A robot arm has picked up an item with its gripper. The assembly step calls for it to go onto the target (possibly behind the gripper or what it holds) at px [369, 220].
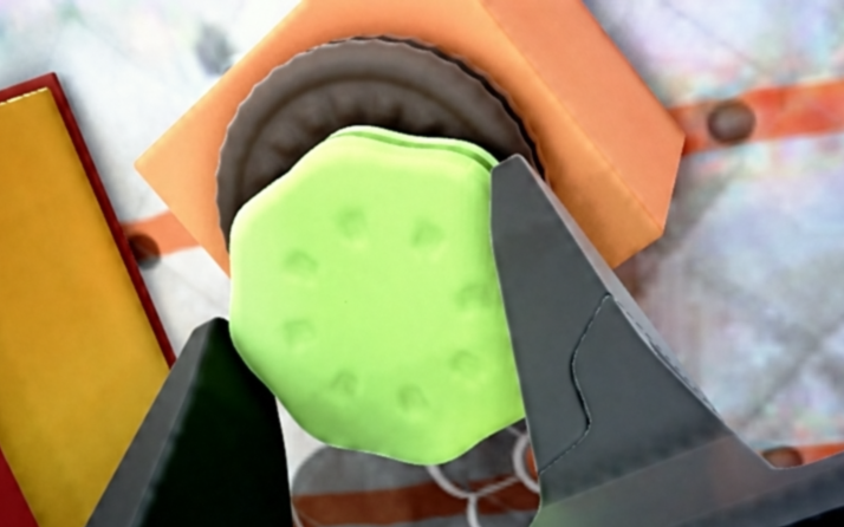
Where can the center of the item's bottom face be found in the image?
(403, 288)
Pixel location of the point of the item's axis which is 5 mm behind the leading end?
(393, 302)
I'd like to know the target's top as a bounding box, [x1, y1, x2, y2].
[213, 49, 537, 372]
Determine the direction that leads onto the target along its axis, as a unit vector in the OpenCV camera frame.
[0.27, -0.36, 0.89]
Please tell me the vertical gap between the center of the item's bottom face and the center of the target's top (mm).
2.3
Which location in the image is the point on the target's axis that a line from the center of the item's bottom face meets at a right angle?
(364, 225)
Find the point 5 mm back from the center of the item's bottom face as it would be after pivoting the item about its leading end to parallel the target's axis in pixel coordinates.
(392, 301)
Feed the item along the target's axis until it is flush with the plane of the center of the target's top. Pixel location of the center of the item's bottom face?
(407, 282)
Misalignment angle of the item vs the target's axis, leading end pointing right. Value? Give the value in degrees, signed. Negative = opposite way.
-1
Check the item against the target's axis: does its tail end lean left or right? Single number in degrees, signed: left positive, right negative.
-1
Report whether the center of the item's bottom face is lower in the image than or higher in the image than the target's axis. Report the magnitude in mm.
8.5 mm lower
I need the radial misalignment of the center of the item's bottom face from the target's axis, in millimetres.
10.1
